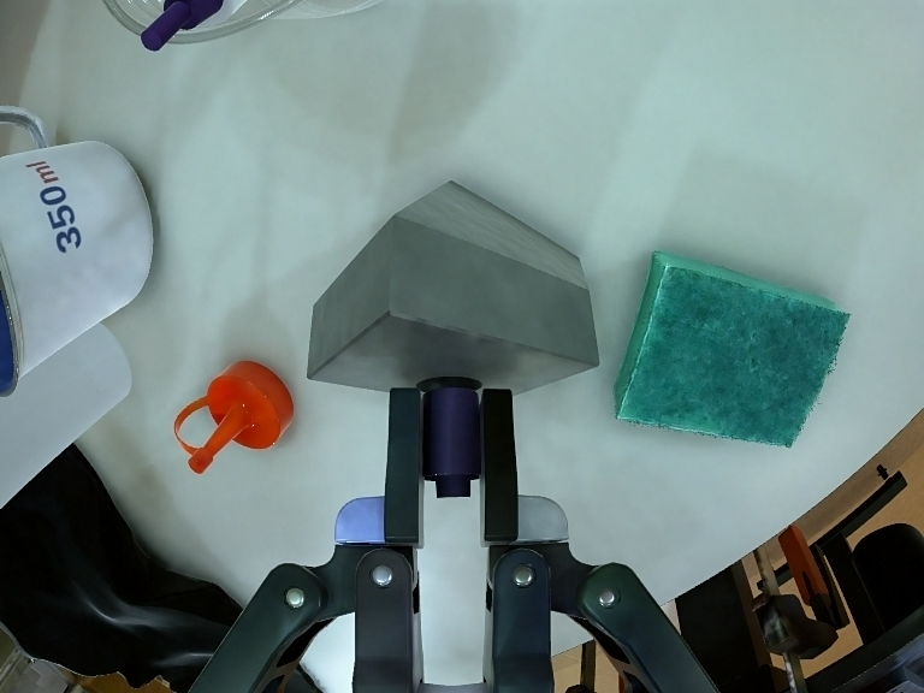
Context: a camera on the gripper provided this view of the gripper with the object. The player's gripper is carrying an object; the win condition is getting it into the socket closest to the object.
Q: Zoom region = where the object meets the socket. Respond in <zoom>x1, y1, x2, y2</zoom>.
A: <zoom>360, 280, 570, 490</zoom>
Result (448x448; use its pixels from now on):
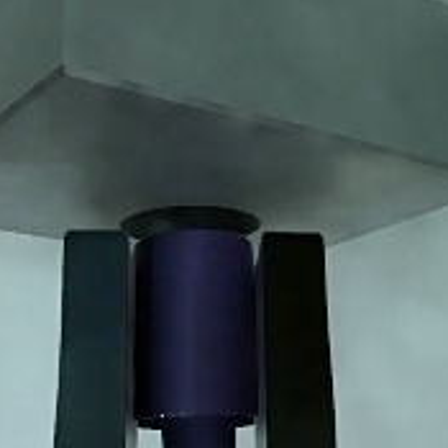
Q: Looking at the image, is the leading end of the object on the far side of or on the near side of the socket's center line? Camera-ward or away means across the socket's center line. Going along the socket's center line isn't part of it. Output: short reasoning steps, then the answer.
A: Leading end at (192, 245), socket at (189, 226)
Gap along the axis ≈ 3.2 mm
Pushed straight in, it lands at (192, 221)
Its miss has a component of 4.8 px to the near side
Scale that way ≈ 2.12 px/mm
Offset = 4.8 / 2.12 = 2.3 mm
Answer: Near side
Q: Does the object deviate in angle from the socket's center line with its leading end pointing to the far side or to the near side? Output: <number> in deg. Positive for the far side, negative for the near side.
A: +1
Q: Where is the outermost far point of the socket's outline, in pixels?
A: (190, 245)
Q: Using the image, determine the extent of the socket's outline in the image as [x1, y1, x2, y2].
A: [119, 205, 260, 245]
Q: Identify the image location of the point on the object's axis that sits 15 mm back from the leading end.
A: (196, 360)
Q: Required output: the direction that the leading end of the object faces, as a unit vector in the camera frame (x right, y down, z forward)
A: [-0.04, -0.93, 0.37]
